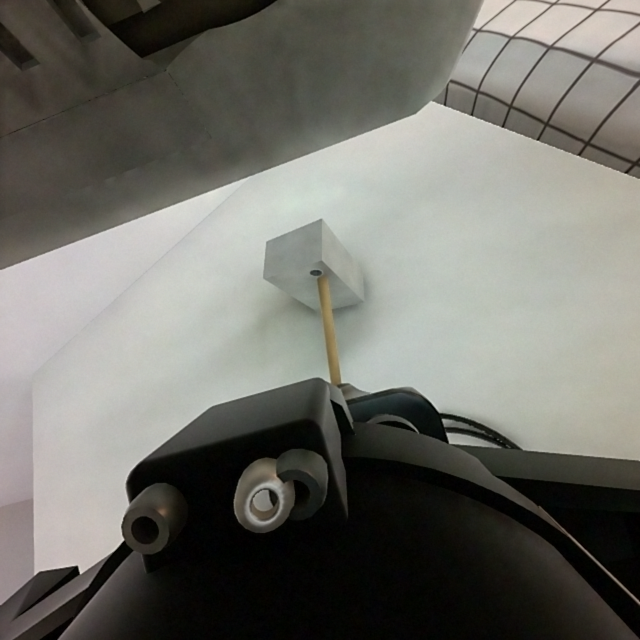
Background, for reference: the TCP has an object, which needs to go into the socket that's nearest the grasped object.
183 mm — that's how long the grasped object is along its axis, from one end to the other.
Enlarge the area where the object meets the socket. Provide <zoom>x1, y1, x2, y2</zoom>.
<zoom>260, 240, 360, 340</zoom>
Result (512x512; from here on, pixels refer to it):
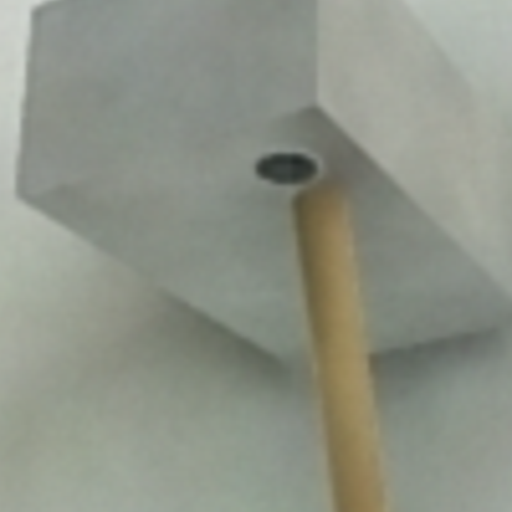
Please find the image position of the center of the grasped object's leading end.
[318, 199]
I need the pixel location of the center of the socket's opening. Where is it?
[286, 168]
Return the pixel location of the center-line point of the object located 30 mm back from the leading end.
[349, 429]
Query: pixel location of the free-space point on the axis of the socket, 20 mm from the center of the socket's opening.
[285, 322]
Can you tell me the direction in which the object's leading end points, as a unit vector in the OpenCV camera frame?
[-0.12, -0.93, 0.34]
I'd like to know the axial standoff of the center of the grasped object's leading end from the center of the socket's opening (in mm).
2.0 mm
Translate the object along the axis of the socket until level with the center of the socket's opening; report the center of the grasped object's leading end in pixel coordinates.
[318, 184]
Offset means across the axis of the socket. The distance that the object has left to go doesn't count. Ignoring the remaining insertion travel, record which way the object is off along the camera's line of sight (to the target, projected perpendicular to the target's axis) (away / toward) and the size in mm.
Away, 3.8 mm
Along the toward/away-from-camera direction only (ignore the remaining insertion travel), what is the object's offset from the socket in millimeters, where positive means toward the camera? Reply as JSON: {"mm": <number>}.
{"mm": -3.8}
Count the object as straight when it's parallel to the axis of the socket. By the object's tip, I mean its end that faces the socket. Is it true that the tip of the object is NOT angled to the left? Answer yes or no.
no
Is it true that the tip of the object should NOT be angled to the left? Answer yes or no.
yes
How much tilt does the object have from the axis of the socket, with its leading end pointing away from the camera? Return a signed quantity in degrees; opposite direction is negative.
1
